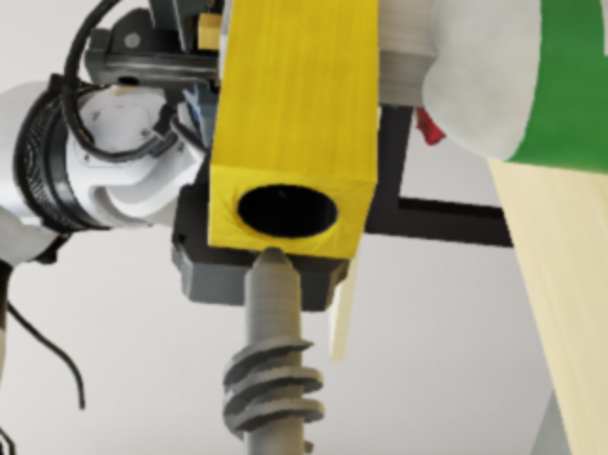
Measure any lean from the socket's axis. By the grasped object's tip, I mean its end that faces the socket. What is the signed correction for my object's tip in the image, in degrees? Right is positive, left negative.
4°
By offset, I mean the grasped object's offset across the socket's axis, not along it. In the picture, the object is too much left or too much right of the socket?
Too much left
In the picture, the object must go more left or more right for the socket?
More right
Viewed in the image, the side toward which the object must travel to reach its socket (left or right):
Right
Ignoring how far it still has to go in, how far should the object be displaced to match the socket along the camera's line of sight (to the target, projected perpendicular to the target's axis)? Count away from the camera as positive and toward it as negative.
-3.8 mm
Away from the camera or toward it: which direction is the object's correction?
Toward the camera.
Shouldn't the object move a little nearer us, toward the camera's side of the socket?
Yes
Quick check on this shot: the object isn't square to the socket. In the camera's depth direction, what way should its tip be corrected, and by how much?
Toward the camera, 4°
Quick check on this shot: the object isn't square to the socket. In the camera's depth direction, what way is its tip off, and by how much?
Away from the camera, 4°
